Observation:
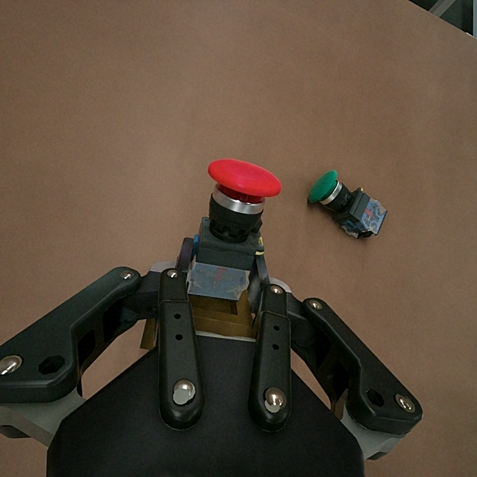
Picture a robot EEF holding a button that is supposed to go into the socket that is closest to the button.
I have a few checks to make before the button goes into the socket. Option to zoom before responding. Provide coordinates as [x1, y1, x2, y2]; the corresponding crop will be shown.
[70, 170, 330, 430]
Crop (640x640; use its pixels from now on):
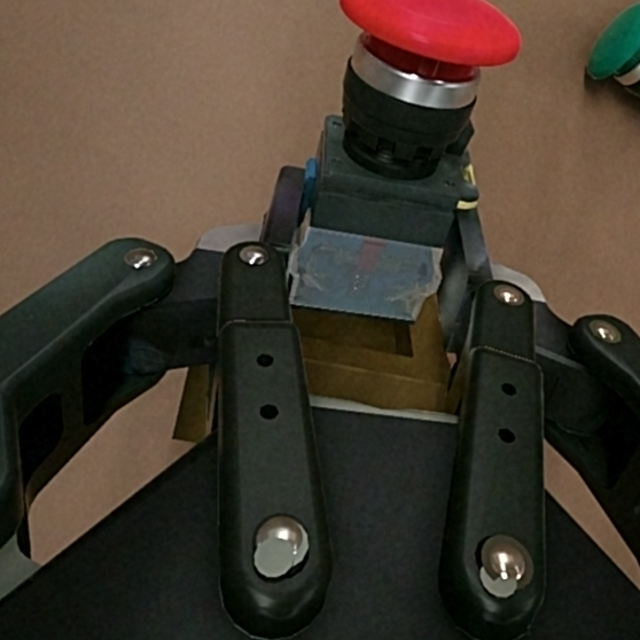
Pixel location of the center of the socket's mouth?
x=342, y=307
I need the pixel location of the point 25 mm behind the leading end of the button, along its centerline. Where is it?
x=373, y=207
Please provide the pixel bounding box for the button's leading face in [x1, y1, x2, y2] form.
[286, 239, 412, 328]
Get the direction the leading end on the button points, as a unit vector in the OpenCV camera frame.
[-0.28, 0.83, 0.49]
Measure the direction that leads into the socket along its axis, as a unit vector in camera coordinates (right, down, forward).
[-0.30, 0.90, 0.33]
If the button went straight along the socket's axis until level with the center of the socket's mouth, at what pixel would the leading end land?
x=340, y=312
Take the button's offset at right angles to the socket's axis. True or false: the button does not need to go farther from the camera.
False
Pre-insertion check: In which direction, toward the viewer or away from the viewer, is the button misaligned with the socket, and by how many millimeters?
Toward the viewer, 2.6 mm
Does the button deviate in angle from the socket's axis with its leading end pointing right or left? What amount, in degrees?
0 degrees
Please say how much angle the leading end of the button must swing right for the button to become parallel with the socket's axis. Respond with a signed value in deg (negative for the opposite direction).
0
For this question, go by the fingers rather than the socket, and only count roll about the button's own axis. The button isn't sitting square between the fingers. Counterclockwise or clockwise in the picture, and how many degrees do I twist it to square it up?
Clockwise, 4°
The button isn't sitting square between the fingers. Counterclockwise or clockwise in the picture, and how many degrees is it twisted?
Counterclockwise, 4°
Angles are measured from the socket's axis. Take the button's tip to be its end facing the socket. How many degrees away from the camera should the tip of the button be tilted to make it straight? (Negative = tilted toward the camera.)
-10°
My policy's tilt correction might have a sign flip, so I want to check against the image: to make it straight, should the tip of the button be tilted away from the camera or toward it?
The tip should be tilted toward the camera.
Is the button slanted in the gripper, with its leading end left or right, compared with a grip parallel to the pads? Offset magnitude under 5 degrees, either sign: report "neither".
neither
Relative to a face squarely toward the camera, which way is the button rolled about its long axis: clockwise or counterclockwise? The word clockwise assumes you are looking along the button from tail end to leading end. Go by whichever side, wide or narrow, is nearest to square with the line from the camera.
counterclockwise
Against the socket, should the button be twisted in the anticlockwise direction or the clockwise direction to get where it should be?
clockwise
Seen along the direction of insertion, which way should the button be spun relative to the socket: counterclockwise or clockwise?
It should be spun clockwise.
